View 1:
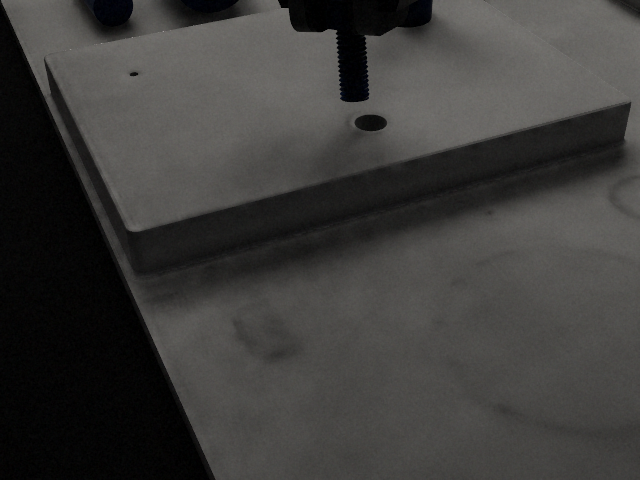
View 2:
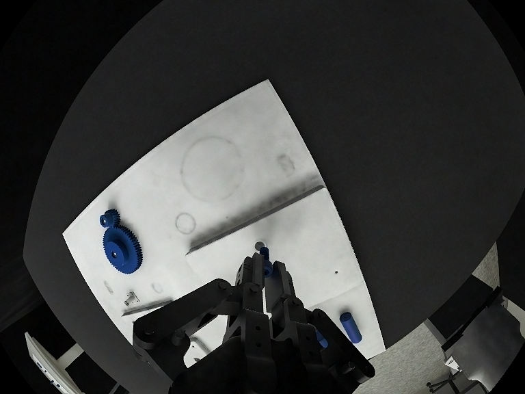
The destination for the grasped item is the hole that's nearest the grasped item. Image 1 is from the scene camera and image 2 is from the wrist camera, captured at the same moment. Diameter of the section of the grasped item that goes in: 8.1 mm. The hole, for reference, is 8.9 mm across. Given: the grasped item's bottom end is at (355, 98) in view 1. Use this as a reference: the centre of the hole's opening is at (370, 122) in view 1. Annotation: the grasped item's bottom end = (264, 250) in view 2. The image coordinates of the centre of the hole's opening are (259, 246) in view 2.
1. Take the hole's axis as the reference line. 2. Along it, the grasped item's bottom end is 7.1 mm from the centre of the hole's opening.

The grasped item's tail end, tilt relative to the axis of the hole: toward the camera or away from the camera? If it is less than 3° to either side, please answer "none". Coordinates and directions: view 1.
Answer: Away
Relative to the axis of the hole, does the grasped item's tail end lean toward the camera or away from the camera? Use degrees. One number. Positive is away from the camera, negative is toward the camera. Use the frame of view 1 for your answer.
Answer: 14.7
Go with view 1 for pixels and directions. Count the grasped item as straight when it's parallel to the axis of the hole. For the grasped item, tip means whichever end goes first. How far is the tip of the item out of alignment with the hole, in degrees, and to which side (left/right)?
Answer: 4.4 degrees, right
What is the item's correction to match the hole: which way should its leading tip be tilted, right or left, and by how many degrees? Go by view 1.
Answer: Left, 4.4 degrees
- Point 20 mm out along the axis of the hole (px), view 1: (372, 57)
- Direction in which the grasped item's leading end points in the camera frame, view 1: [0.08, 0.92, 0.38]
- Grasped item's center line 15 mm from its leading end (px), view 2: (264, 261)
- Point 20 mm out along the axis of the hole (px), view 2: (257, 255)
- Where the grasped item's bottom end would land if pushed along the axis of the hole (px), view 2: (264, 247)
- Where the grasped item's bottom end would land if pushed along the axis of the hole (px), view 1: (354, 121)
